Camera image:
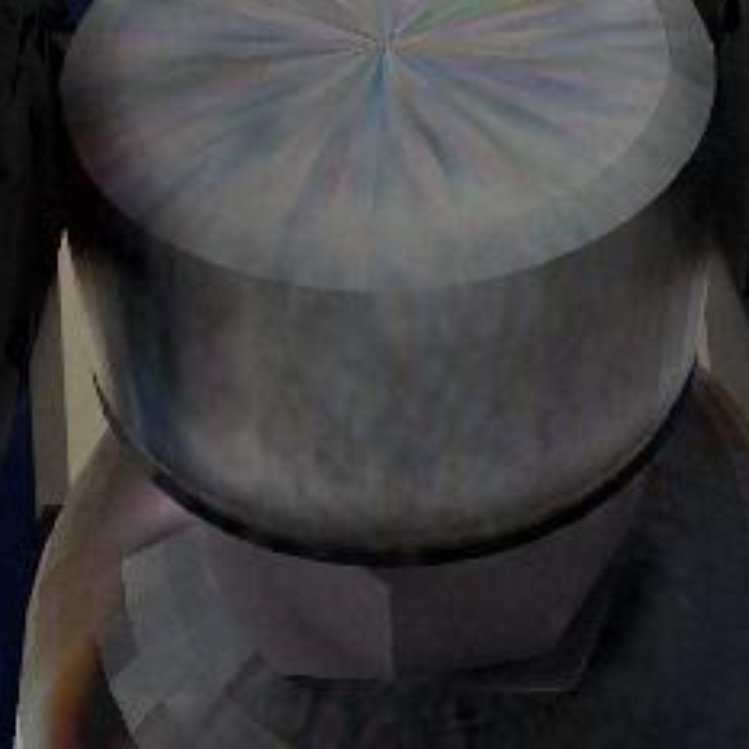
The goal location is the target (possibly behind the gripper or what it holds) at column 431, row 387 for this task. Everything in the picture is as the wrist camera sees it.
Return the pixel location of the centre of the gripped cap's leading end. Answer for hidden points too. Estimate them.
(391, 316)

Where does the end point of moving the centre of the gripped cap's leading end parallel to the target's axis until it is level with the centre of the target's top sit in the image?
(395, 474)

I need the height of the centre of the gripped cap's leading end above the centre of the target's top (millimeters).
18.1

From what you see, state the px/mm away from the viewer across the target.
14.0

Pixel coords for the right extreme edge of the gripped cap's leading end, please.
(696, 312)

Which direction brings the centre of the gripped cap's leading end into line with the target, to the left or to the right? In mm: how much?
2.2 mm right

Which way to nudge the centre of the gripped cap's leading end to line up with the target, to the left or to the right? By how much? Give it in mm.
2.2 mm right

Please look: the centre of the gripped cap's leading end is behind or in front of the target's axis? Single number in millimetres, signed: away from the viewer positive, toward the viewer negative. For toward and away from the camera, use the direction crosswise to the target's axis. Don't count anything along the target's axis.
-6.1

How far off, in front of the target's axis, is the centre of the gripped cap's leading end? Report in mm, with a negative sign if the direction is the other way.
6.1

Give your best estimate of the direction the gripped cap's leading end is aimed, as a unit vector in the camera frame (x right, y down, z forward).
[0.05, 0.76, 0.64]

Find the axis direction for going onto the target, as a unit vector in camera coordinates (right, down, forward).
[0.04, 0.62, 0.78]

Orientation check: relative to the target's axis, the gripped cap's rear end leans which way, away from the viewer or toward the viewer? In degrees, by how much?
11° away

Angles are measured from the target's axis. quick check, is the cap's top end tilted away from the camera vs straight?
yes

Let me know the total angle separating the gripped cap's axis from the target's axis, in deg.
11
